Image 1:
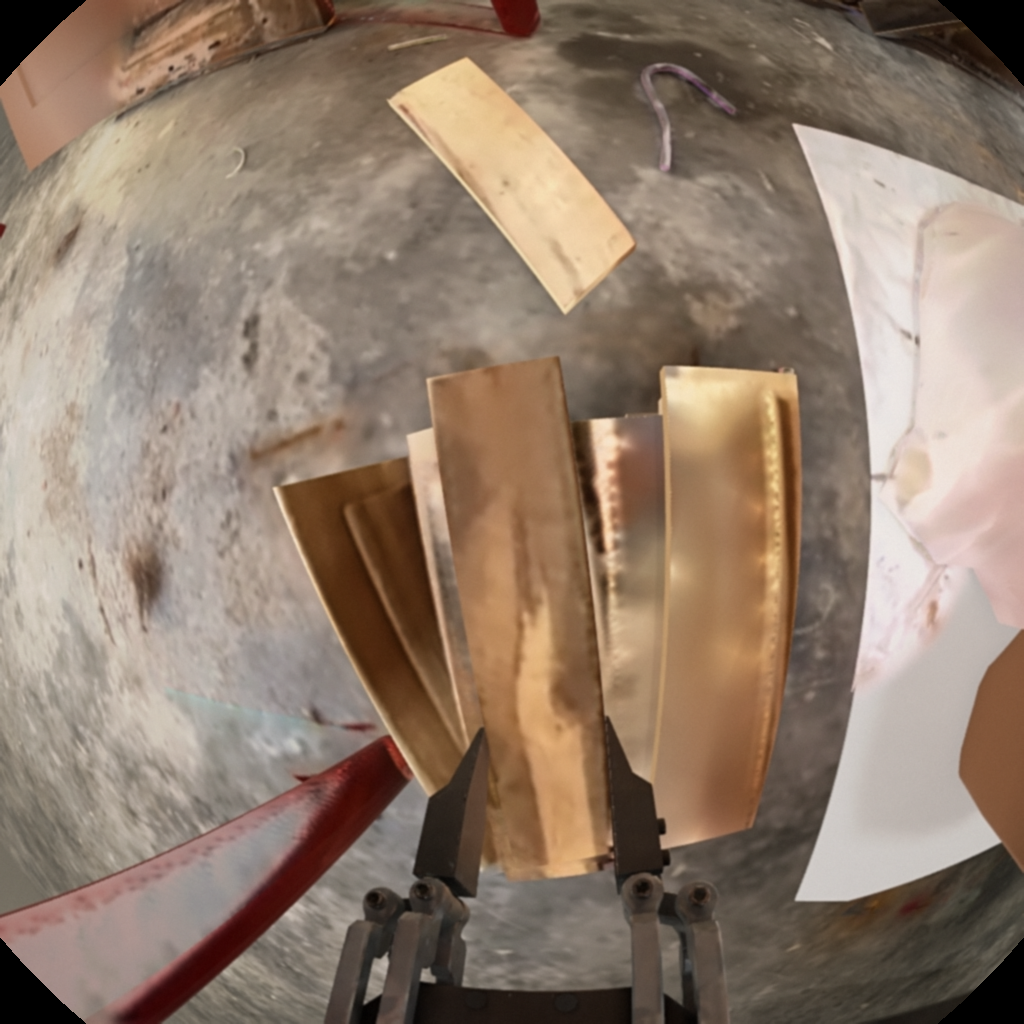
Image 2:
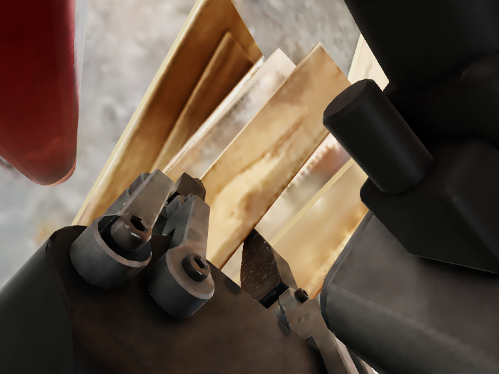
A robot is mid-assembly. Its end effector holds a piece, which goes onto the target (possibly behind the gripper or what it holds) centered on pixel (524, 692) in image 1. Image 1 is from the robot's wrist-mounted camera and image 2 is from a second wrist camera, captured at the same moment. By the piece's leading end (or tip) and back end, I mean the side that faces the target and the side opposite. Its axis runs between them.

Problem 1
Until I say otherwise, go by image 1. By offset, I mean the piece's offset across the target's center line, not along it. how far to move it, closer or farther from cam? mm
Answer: farther, 24 mm

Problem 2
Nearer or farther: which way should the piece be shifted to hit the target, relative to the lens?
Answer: Farther

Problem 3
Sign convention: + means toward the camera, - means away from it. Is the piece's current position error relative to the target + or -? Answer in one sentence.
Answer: The error is +.

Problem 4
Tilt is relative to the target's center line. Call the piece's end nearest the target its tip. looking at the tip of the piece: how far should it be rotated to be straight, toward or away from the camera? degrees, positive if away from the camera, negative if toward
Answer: -2°

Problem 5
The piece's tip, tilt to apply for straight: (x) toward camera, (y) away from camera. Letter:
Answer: x
